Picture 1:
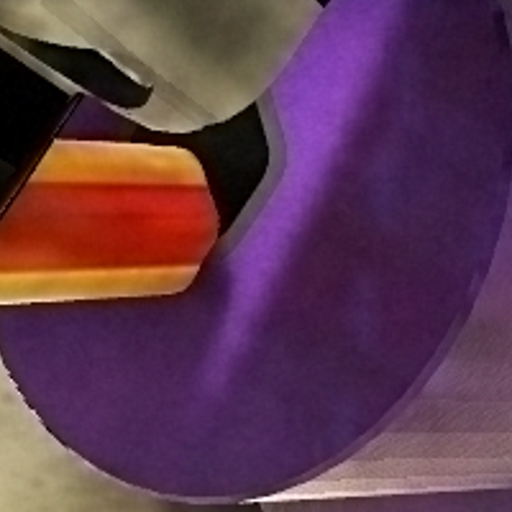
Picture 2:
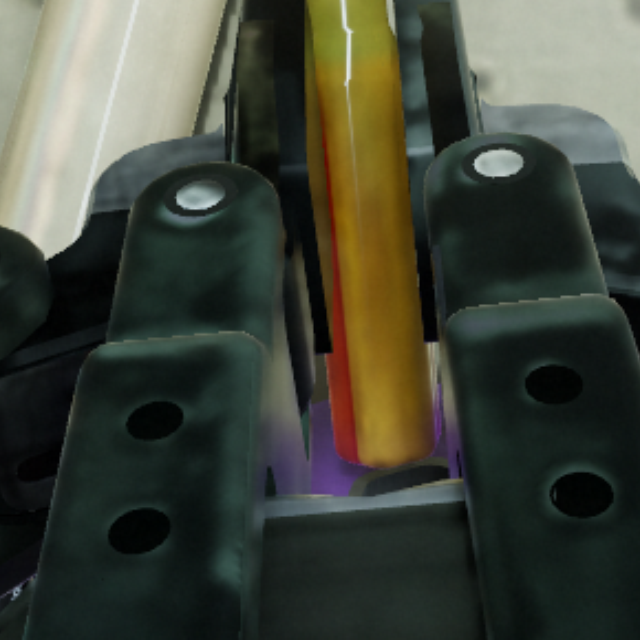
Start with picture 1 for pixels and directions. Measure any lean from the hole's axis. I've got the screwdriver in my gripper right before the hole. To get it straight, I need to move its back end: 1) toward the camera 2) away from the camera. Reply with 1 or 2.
1
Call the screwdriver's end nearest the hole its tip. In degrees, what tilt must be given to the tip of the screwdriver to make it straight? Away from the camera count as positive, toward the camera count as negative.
+1.6°
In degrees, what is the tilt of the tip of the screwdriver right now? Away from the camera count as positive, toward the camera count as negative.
-1.6°
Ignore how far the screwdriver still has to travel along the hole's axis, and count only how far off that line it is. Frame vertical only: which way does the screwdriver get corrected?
Toward the top
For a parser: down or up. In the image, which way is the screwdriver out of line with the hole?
down
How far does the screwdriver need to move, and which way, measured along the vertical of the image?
5.2 mm toward the top
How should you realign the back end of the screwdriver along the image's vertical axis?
Tilt it up
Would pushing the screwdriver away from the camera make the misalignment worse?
No
